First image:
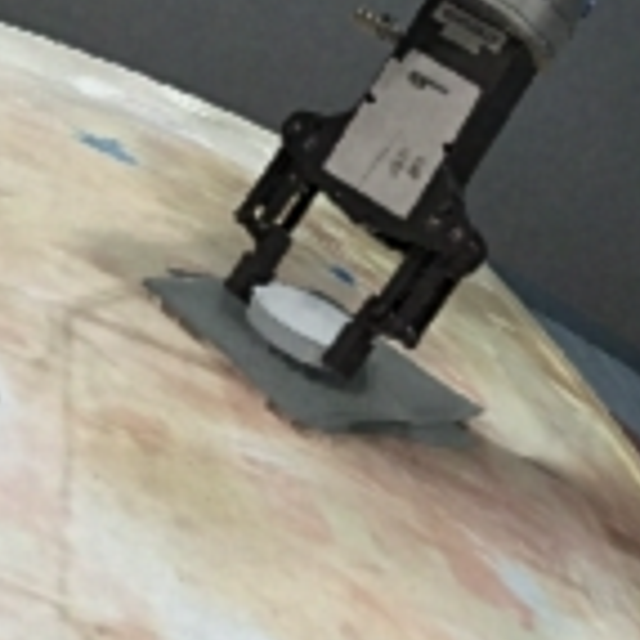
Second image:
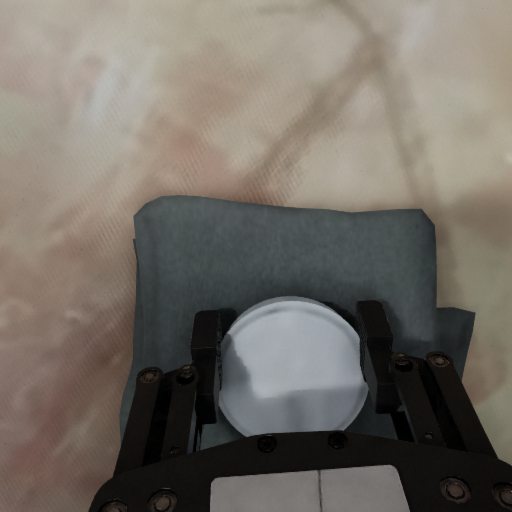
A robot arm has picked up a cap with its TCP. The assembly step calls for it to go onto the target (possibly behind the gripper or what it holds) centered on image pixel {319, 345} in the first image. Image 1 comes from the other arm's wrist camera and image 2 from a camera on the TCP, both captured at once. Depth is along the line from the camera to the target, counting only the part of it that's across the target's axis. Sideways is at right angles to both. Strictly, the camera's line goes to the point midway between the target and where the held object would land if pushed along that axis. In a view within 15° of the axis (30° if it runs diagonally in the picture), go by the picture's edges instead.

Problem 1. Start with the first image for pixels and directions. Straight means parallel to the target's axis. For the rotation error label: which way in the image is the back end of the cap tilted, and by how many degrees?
Left, 1.8°
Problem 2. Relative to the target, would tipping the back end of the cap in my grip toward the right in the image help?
Yes
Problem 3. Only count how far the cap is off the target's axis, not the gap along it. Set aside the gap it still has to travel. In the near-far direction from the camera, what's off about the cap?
It's too near the camera.
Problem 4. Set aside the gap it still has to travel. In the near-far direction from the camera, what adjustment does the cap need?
Move it farther from the camera.
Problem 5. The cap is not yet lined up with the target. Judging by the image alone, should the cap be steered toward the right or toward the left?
Toward the right
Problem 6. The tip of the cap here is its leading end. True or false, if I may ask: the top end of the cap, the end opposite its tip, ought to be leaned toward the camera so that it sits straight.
False
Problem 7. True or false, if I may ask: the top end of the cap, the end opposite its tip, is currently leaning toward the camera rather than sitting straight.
True
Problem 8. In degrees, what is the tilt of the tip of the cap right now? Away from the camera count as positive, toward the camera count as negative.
+3.0°
